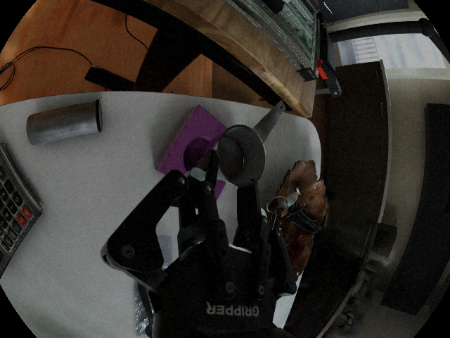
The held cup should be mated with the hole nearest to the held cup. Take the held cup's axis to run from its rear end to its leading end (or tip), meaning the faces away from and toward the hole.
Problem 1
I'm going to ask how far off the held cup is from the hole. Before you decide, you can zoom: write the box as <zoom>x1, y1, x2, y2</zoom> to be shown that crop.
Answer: <zoom>160, 90, 270, 200</zoom>
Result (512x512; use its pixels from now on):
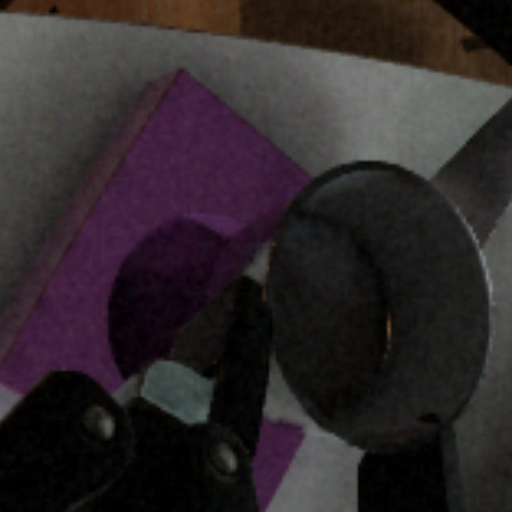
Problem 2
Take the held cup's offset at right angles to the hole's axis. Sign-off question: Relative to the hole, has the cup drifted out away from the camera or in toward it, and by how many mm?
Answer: Out away from the camera, 4.1 mm
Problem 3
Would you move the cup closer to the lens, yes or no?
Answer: Yes
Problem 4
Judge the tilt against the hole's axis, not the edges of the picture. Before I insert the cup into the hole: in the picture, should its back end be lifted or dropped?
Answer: Dropped
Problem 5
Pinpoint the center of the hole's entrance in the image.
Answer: [203, 317]
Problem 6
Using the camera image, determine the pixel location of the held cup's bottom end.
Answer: [302, 319]
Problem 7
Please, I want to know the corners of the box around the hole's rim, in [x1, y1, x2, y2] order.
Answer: [107, 213, 289, 419]
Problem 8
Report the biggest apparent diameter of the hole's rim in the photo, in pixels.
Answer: 207 px
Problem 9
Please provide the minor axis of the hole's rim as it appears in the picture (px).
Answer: 181 px
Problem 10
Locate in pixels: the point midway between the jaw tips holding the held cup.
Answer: [321, 371]
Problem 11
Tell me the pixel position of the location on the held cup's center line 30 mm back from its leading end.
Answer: [389, 305]
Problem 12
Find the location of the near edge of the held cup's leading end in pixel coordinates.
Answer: [202, 308]
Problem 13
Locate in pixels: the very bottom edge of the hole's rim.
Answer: [192, 420]
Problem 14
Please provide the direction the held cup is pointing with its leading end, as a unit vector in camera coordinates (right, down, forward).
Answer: [-0.55, 0.04, 0.84]
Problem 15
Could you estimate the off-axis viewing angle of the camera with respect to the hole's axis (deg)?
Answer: 28°
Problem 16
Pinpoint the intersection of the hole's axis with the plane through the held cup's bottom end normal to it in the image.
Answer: [285, 327]
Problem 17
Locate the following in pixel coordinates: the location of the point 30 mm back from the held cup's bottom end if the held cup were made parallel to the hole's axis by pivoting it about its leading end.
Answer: [393, 330]
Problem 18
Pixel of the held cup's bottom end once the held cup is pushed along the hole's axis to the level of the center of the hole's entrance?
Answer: [218, 310]
